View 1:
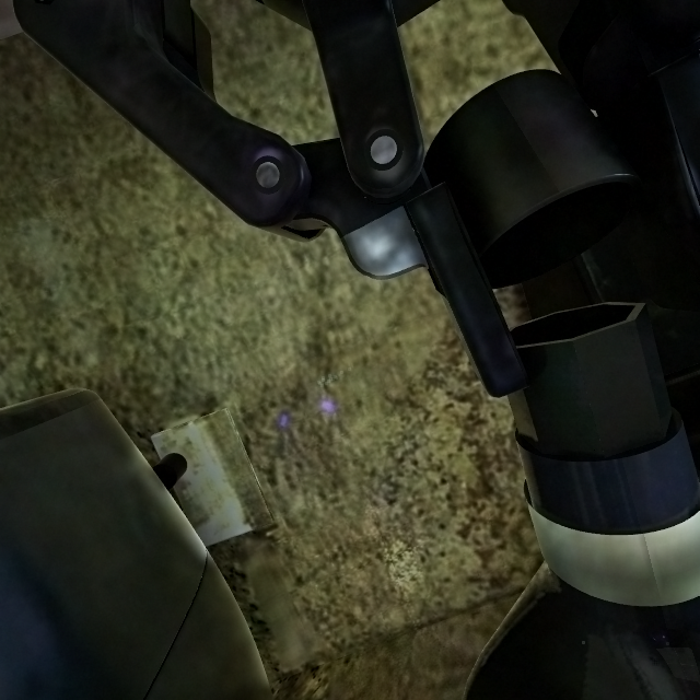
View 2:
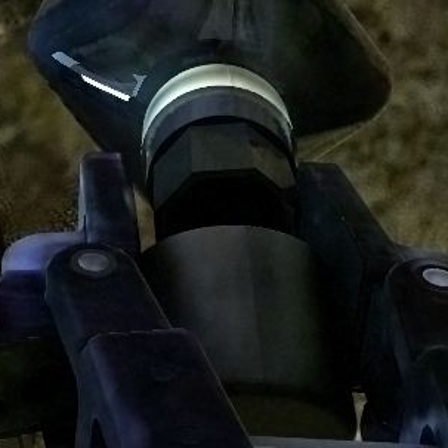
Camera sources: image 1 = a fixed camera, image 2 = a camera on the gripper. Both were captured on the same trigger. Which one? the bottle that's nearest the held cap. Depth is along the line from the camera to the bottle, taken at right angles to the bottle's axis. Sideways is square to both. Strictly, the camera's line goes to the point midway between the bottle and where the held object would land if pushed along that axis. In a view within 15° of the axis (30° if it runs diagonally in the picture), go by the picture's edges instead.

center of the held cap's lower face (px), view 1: [548, 243]
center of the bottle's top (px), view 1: [562, 324]
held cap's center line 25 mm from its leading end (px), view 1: [492, 147]
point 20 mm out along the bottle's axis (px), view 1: [534, 222]
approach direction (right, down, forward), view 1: [0.33, 0.93, 0.13]
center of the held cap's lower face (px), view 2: [224, 285]
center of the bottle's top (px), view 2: [228, 236]
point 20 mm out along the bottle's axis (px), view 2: [236, 297]
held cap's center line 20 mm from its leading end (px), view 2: [236, 404]
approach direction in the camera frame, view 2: [0.13, -0.35, 0.93]
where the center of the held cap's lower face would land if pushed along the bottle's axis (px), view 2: [218, 239]
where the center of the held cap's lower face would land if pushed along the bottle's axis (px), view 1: [569, 321]
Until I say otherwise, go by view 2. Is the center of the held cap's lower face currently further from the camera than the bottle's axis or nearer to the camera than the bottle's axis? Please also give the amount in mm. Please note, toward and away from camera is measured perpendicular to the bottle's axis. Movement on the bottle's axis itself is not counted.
further, 0.4 mm
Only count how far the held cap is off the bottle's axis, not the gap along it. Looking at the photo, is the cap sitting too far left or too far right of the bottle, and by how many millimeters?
Too far left, 1.7 mm
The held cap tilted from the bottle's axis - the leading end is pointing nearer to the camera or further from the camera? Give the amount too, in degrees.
nearer, 27°
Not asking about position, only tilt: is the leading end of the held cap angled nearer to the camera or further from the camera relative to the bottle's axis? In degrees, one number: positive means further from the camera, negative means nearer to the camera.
-27
